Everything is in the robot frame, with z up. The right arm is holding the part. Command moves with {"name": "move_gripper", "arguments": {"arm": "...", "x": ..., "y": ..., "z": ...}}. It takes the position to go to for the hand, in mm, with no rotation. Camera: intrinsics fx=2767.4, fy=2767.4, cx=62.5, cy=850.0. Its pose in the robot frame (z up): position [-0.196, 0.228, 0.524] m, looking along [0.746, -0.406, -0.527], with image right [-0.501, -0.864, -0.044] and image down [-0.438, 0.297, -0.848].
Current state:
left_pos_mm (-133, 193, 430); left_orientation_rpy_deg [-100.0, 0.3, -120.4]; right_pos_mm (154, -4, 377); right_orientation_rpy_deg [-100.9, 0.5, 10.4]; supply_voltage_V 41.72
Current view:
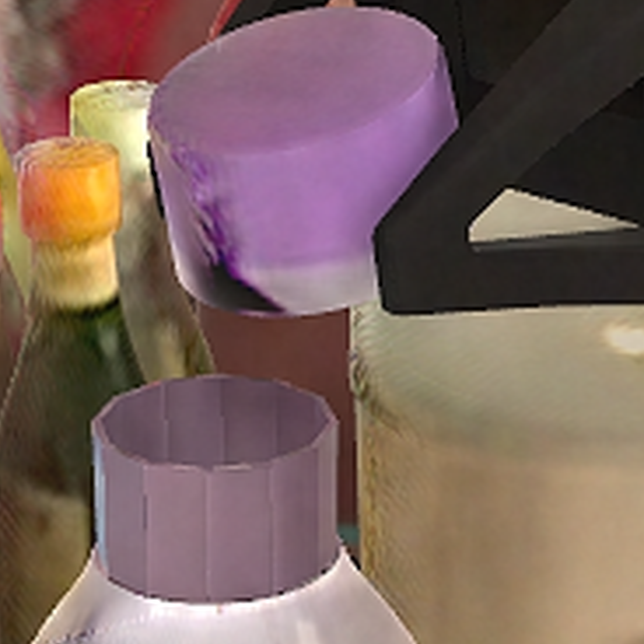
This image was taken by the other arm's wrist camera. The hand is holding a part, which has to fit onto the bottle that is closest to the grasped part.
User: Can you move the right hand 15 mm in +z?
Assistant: {"name": "move_gripper", "arguments": {"arm": "right", "x": 154, "y": -4, "z": 392}}
